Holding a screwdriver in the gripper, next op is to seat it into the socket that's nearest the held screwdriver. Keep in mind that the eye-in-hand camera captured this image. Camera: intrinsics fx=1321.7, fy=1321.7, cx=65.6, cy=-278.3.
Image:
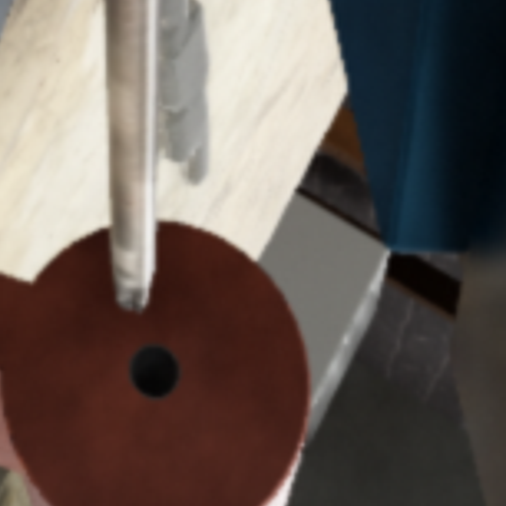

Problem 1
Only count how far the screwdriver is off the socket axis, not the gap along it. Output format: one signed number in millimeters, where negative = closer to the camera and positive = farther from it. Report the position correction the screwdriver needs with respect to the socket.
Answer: -5.1
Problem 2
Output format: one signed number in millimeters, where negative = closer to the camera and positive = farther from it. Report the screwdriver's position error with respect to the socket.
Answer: 5.1
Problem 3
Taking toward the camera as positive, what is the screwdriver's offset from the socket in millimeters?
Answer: -5.1 mm
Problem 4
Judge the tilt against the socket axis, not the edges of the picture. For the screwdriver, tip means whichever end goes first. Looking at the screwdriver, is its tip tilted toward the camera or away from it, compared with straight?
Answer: toward
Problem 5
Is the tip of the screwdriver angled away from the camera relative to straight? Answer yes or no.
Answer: no
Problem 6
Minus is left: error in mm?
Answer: -2.4 mm
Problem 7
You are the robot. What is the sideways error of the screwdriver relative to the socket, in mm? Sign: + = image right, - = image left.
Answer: -2.4 mm
